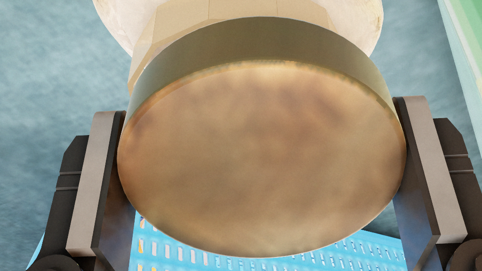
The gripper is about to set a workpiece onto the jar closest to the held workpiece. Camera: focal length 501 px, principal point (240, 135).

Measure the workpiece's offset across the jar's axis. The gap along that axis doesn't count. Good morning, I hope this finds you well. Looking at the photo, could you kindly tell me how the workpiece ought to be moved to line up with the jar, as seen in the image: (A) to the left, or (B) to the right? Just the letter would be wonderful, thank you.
A

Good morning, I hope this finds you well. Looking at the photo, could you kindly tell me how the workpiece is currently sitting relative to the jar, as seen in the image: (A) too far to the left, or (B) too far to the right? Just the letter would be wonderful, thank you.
B

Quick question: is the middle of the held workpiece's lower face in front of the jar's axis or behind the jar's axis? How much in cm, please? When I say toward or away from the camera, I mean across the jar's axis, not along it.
0.0 cm

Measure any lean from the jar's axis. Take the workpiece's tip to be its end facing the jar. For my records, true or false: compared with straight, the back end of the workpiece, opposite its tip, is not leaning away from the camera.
True

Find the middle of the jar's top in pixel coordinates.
(240, 105)

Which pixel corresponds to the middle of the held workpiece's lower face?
(259, 128)

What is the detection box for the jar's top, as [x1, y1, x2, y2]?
[128, 18, 351, 167]

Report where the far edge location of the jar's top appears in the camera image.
(243, 167)

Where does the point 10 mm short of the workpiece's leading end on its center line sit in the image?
(260, 156)

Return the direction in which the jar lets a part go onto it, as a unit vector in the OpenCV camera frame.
[-0.01, -0.79, 0.62]

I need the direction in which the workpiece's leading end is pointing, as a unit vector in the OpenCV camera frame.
[0.00, -0.68, 0.73]

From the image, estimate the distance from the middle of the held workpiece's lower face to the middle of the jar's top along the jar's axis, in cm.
0.8

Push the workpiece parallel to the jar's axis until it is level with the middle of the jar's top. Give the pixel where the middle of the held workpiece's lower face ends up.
(258, 104)

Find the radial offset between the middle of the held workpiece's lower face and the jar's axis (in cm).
0.5
